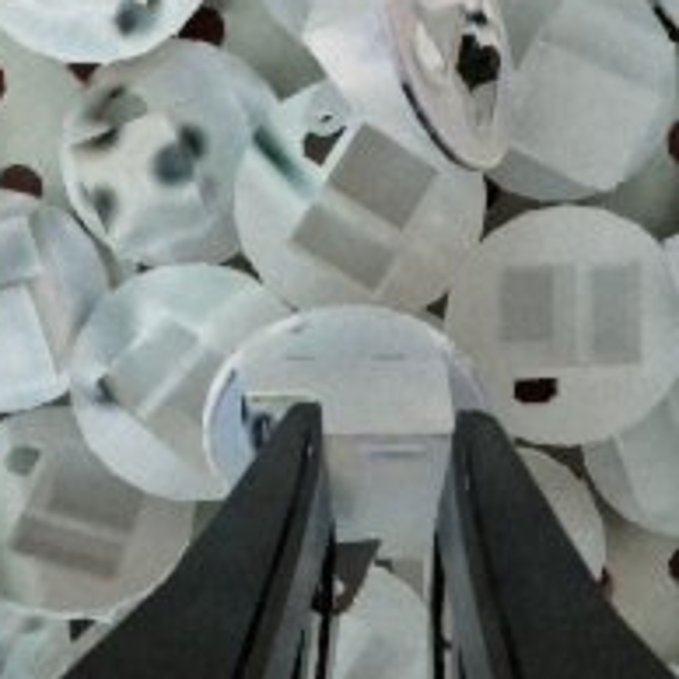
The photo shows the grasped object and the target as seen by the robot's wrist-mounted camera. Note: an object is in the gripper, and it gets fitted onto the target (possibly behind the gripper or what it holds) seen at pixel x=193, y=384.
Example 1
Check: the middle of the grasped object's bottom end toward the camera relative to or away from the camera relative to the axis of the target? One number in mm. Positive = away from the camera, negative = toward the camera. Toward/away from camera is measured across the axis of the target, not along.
-4.1
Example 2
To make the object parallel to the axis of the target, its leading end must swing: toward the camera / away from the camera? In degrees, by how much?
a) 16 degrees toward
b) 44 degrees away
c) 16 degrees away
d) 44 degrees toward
c
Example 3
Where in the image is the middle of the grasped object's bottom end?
(346, 421)
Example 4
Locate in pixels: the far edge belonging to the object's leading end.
(320, 529)
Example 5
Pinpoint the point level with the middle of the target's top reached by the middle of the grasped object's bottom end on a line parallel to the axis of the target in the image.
(343, 381)
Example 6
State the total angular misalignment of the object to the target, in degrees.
16 degrees
